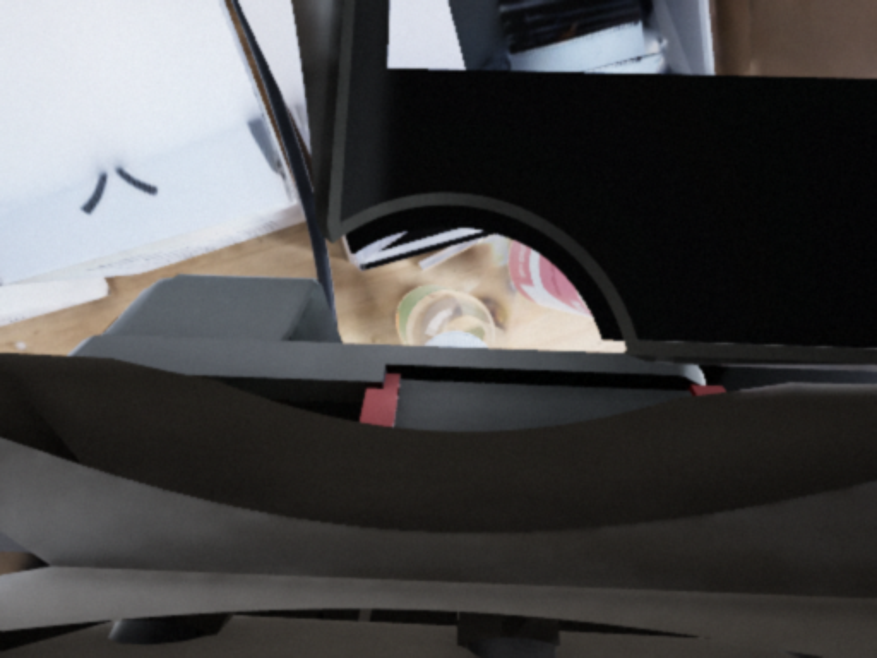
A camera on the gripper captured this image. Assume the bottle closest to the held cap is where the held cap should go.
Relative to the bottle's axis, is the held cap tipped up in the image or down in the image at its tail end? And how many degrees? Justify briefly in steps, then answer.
Leading end at [455, 370]
10 mm back along its center line: [455, 378]
If it were straight, that would be at [463, 377]
The difference has a component of 0.7 px down in the image
At about 2.6 px/mm, that's 0.7 / 2.6 = 0.3 mm
Its tail end leans asin(0.3 / 10) = 2° that way, so its leading end points up in the image
Answer: down, 2°
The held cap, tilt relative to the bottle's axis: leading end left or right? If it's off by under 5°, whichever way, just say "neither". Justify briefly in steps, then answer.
Leading end at [455, 370]
10 mm back along its center line: [455, 378]
If it were straight, that would be at [463, 377]
The difference has a component of 7.0 px left
At about 2.58 px/mm, that's 7.0 / 2.58 = 2.7 mm
Its tail end leans asin(2.7 / 10) = 16° that way, so its leading end points right
Answer: right
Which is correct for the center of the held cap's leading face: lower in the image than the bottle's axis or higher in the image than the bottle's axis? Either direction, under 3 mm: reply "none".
lower
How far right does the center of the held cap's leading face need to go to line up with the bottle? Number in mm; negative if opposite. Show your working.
Leading end at [455, 370], bottle at [480, 352]
Gap along the axis ≈ 8.9 mm
Pushed straight on, it lands at [448, 364]
Its miss has a component of 31.6 px left
Scale that way ≈ 2.28 px/mm
Offset = 31.6 / 2.28 = 13.9 mm
Answer: 13.9
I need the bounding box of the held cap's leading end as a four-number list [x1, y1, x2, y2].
[415, 331, 495, 408]
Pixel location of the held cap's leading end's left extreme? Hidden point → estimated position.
[415, 369]
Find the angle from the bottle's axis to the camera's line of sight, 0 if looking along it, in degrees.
25°
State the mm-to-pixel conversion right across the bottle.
2.2
